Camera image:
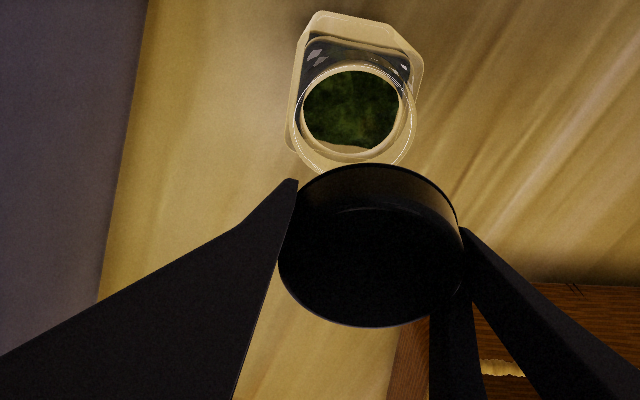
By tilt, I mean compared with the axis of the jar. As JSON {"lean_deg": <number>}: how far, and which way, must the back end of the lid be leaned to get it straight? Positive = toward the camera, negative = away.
{"lean_deg": 6.5}
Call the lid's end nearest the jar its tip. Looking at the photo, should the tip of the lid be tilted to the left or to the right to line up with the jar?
To the left.
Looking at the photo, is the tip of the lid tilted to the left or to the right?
To the right.
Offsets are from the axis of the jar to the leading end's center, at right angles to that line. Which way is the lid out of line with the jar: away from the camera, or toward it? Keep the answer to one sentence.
It is out of line away from the camera.
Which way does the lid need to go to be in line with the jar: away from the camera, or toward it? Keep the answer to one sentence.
It needs to go toward the camera.
